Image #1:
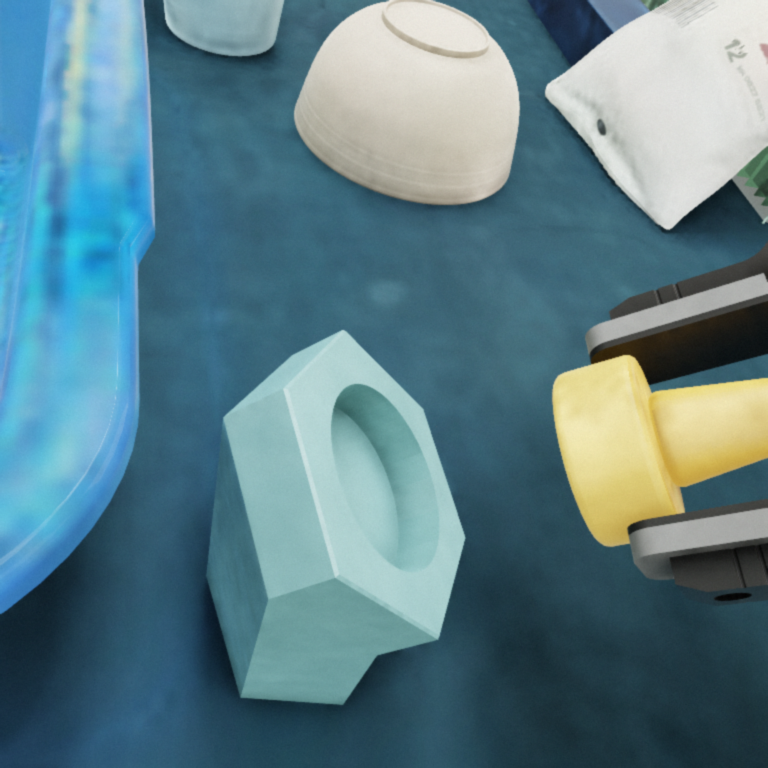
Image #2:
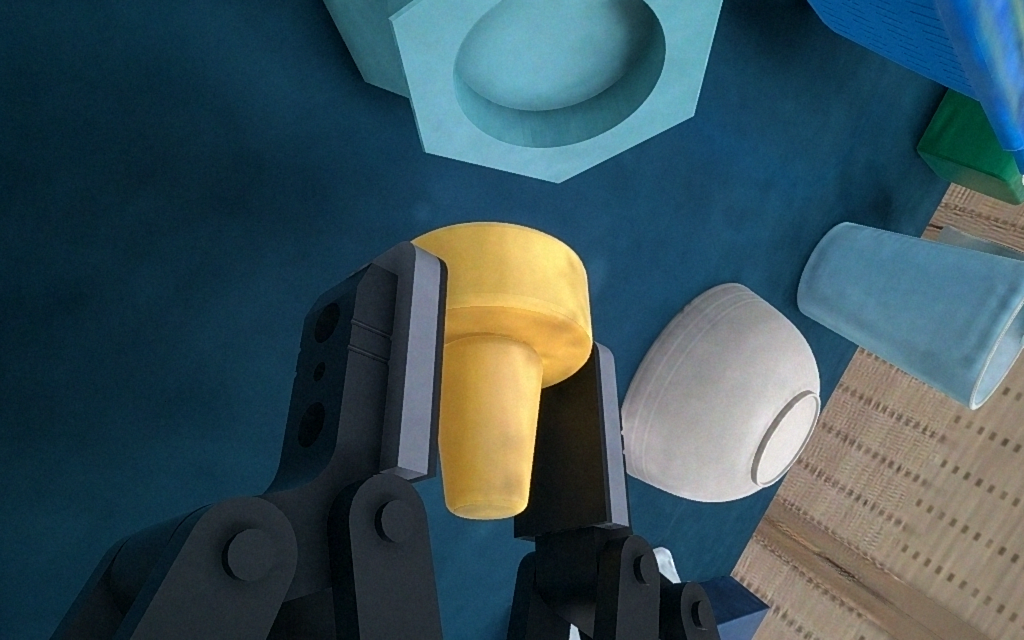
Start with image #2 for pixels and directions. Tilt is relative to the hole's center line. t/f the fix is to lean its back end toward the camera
false
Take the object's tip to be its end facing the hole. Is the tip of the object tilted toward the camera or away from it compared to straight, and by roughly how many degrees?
Away from the camera, 3°
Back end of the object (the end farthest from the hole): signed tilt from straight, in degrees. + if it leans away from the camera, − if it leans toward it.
-3°
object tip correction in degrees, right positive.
-5
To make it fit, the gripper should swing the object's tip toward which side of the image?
Left
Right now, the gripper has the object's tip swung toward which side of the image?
Right
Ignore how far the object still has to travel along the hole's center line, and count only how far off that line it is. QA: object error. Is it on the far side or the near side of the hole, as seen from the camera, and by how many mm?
Far side, 15.4 mm
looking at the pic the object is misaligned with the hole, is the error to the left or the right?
to the left
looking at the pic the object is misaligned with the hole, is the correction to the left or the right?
to the right
